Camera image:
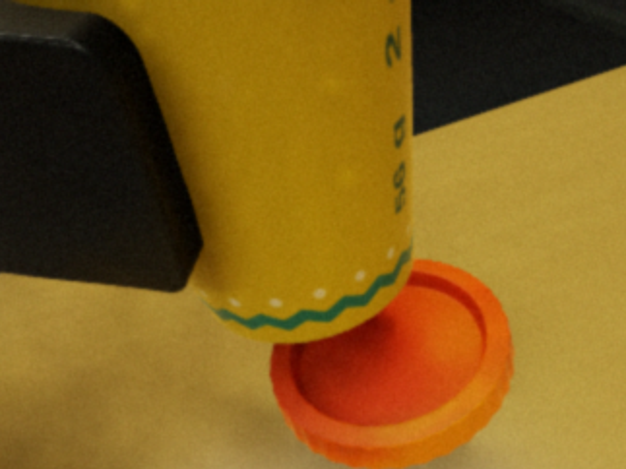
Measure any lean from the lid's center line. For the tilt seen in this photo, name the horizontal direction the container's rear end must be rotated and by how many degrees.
Left, 3.2°
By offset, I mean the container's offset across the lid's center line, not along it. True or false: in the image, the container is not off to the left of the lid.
False
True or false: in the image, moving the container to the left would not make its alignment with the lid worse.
False
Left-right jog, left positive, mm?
-8.2 mm
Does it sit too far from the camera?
Yes.
